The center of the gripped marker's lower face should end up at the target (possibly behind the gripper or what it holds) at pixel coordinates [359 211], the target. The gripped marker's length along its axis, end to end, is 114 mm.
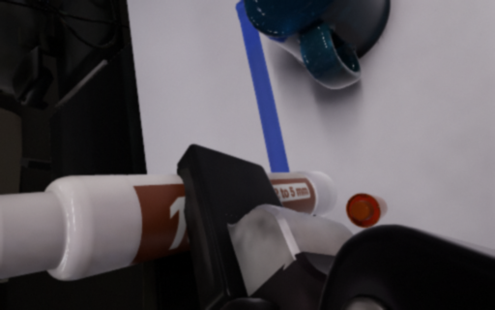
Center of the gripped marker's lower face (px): (316, 194)
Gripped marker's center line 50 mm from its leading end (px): (228, 205)
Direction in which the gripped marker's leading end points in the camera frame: [0.64, 0.04, 0.77]
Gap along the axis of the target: 57 mm
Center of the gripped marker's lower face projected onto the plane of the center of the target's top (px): (363, 190)
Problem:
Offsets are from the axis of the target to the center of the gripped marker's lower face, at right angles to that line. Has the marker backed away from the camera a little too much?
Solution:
No
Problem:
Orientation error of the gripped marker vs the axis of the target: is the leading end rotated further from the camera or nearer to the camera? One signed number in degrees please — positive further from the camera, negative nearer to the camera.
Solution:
-1.5
